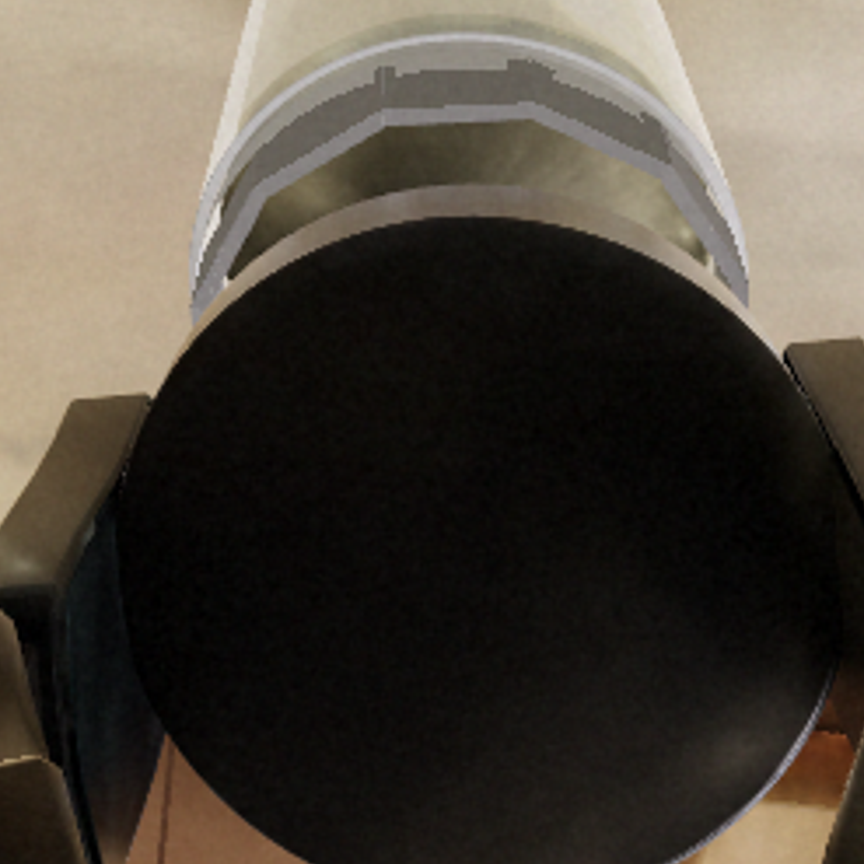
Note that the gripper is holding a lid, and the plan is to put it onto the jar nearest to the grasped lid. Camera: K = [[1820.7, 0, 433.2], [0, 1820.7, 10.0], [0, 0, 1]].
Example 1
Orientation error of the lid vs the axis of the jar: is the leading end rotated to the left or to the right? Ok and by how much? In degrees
0°

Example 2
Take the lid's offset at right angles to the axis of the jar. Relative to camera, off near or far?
Far

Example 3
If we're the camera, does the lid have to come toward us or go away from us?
toward us

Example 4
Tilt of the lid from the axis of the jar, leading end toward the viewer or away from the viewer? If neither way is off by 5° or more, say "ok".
away

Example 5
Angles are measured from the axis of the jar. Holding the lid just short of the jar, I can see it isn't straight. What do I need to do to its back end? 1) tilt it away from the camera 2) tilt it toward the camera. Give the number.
1

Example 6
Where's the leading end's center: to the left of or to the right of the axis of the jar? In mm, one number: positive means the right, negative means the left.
0.4

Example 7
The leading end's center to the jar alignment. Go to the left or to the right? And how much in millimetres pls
0.4 mm left

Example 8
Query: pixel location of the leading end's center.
(479, 507)

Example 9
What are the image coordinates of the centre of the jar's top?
(470, 359)

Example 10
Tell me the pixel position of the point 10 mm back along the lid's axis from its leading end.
(481, 560)

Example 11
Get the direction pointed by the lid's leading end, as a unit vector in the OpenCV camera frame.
[0.02, -0.11, 0.99]

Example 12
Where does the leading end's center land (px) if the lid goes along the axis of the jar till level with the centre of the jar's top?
(477, 428)

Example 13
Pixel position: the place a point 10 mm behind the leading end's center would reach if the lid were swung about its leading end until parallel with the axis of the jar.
(482, 591)
